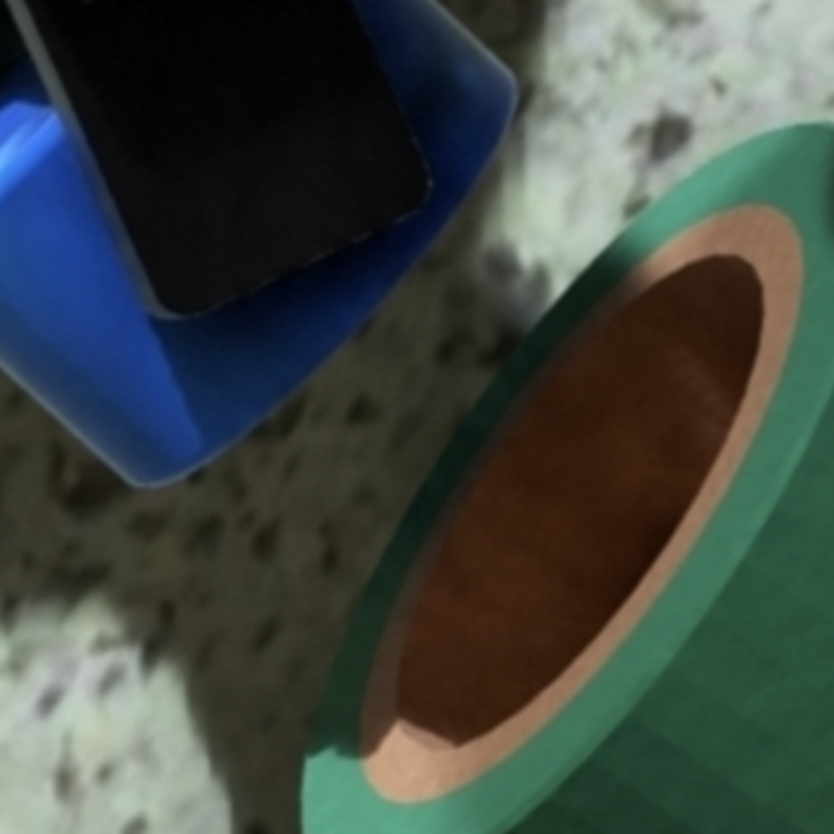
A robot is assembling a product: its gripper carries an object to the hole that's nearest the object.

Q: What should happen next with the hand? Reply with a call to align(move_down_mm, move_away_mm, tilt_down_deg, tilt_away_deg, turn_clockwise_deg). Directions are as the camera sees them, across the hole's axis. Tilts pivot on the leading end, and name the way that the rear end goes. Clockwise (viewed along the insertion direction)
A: align(2.7, -16.0, 8, -5, 0)
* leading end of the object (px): (331, 287)
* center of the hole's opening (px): (576, 500)
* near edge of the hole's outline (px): (659, 558)
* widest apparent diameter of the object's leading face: 558 px
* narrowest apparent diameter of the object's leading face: 107 px
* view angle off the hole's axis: 71°
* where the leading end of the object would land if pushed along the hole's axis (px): (539, 431)
